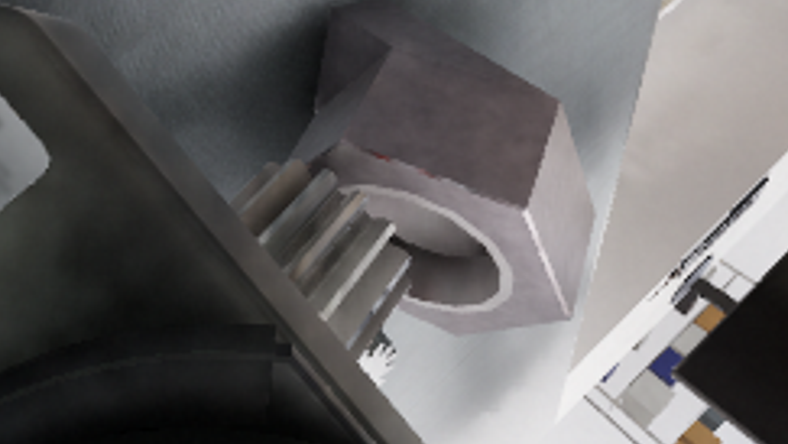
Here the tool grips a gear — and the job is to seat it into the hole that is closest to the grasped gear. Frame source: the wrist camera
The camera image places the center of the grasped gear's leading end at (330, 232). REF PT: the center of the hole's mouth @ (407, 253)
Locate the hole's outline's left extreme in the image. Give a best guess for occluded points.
(324, 212)
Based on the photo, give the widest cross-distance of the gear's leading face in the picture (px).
188 px
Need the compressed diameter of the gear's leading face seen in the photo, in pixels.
95 px
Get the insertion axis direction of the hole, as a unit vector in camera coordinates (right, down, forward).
[0.45, -0.71, 0.54]
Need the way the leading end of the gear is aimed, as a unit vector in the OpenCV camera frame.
[0.60, -0.57, 0.56]
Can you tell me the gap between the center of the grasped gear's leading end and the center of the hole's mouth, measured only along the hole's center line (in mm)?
8 mm
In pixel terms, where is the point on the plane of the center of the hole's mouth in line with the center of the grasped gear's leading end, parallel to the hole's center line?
(344, 205)
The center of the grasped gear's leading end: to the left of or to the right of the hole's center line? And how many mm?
Left, 18 mm
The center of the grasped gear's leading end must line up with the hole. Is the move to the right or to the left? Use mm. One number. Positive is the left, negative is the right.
-18
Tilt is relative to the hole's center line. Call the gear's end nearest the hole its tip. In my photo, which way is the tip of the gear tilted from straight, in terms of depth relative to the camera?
Away from the camera
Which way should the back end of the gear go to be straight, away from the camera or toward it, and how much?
Away from the camera, 5 degrees.
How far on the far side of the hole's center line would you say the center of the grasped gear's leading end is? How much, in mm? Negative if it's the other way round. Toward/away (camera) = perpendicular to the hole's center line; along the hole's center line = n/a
-7
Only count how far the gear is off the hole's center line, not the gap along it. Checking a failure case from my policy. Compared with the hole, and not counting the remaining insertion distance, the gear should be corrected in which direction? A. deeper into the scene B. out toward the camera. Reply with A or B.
A
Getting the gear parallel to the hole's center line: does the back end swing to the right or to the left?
Right
